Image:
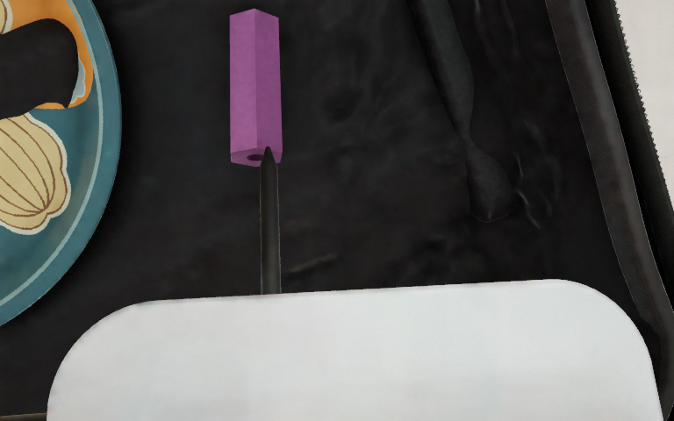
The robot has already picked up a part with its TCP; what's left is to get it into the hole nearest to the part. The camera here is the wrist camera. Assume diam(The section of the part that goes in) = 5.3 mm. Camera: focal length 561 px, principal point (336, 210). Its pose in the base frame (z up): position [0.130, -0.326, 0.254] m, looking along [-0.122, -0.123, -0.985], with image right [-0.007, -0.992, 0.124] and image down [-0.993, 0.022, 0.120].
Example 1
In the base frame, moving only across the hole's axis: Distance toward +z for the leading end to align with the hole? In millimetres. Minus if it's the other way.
-9.2
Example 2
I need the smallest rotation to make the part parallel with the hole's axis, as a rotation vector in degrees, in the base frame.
[0, -11, 0]
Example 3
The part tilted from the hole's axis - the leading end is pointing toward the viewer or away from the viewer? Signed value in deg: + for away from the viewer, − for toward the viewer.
11
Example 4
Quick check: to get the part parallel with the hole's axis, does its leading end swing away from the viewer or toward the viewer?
toward
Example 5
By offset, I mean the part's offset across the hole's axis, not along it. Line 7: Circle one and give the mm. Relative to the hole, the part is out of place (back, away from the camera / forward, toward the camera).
Forward, toward the camera, 9.9 mm
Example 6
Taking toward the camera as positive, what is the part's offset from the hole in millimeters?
9.9 mm
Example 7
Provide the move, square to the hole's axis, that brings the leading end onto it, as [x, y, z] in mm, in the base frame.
[-3.6, 3.8, -9.2]
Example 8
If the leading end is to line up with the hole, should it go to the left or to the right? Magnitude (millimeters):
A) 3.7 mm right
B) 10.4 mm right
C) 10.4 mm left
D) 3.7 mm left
D
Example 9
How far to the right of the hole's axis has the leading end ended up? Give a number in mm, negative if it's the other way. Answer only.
3.7
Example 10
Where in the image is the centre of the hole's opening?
(256, 157)
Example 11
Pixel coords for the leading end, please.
(268, 147)
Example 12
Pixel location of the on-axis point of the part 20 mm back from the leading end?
(269, 206)
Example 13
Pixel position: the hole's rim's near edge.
(256, 154)
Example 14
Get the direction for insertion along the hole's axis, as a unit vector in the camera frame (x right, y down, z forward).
[-0.05, -0.97, 0.24]
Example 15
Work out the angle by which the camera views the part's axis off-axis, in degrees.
59
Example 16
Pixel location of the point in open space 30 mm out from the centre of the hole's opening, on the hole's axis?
(257, 249)
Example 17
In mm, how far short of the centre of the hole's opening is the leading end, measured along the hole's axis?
0.3 mm
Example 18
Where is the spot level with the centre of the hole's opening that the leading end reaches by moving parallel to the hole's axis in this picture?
(268, 146)
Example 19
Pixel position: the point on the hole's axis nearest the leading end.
(256, 158)
